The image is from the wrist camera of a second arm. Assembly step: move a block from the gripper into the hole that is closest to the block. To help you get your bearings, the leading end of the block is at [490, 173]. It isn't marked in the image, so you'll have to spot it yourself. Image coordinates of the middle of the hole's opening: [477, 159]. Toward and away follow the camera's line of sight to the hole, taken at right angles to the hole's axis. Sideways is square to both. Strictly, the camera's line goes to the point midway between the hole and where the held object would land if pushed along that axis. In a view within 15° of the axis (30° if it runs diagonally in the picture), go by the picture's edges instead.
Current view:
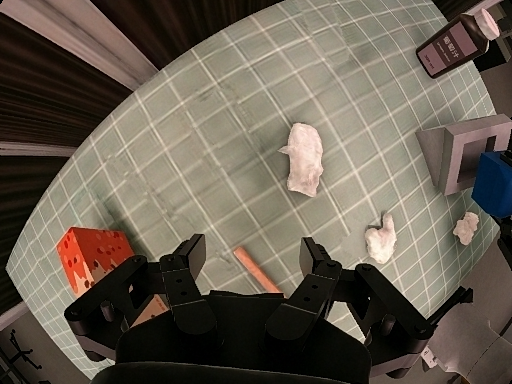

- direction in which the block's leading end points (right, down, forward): [0.13, -0.51, 0.85]
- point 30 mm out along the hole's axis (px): [488, 173]
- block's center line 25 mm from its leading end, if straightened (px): [500, 186]
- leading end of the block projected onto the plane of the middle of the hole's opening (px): [478, 159]
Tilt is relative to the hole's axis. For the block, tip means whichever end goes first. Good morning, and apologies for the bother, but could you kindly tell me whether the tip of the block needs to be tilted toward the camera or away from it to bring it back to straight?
Toward
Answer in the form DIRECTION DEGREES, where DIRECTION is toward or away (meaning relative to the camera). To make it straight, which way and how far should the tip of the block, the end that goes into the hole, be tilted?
toward 5.4
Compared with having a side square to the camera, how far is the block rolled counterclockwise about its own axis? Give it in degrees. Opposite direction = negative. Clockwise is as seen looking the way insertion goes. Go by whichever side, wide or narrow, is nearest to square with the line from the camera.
26.6
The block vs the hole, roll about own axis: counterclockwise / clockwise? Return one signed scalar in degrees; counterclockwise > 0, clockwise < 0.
-9.6
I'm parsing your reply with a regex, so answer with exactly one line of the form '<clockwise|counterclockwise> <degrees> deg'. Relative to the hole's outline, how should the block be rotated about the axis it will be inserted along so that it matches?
counterclockwise 9.6 deg
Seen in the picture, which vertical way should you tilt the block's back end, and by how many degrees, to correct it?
Down, 11.0°
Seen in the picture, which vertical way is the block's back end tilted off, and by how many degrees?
Up, 11.0°
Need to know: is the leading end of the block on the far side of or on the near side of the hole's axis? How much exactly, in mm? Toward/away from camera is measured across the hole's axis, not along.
Unclear from this view: probably between 6.0 mm to the near side and 5.0 mm to the far side. I'd look again from closer, or from another side.
